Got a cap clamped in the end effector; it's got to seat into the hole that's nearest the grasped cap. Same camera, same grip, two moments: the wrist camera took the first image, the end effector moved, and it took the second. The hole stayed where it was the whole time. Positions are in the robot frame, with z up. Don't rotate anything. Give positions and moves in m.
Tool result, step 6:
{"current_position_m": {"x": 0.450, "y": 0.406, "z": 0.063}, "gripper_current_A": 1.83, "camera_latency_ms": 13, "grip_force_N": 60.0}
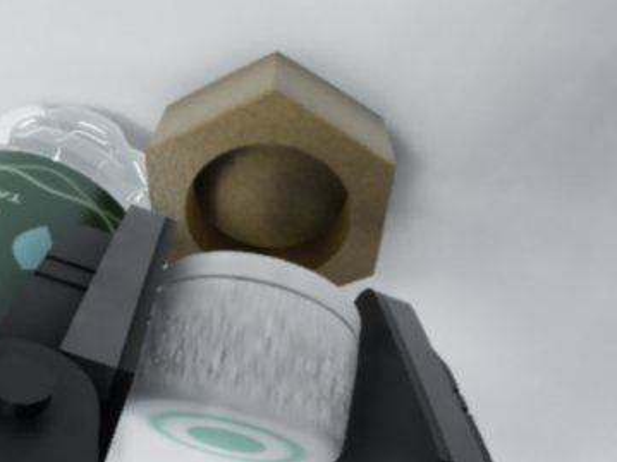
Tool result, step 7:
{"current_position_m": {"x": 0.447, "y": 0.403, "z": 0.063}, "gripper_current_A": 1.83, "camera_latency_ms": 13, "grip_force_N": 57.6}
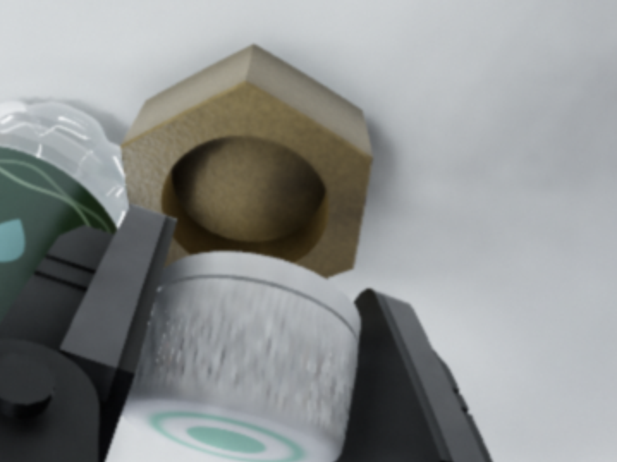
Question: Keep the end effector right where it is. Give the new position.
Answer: {"x": 0.447, "y": 0.403, "z": 0.063}

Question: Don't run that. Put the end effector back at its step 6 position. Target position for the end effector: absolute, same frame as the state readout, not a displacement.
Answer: {"x": 0.450, "y": 0.406, "z": 0.063}
